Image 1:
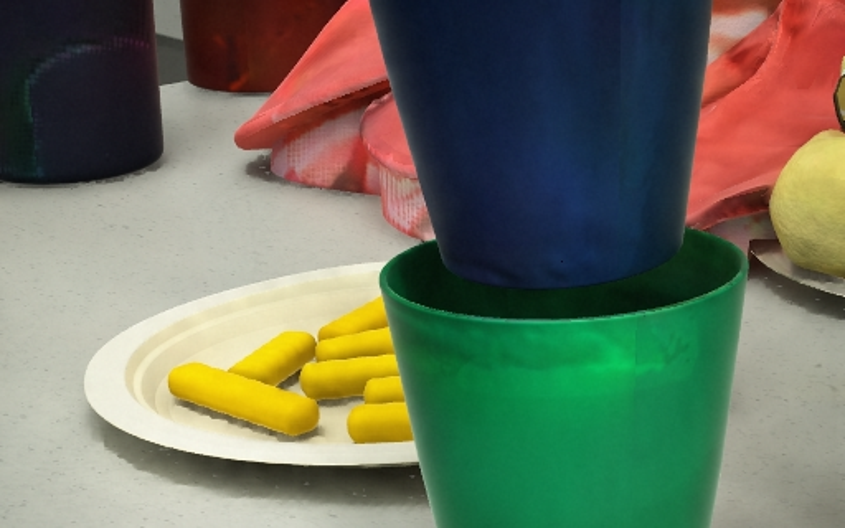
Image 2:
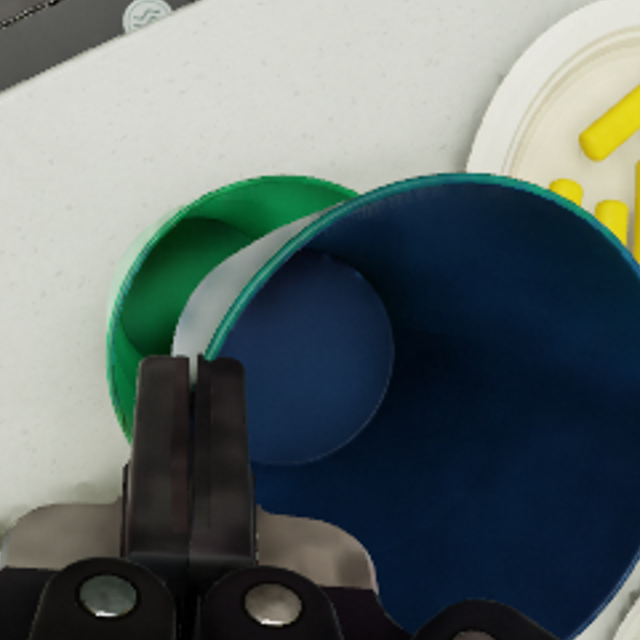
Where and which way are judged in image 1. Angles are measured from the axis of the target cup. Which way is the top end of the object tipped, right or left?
It's tipped left.
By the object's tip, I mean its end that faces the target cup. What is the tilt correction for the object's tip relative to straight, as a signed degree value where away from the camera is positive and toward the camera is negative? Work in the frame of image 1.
-3°
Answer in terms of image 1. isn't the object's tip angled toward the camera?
no
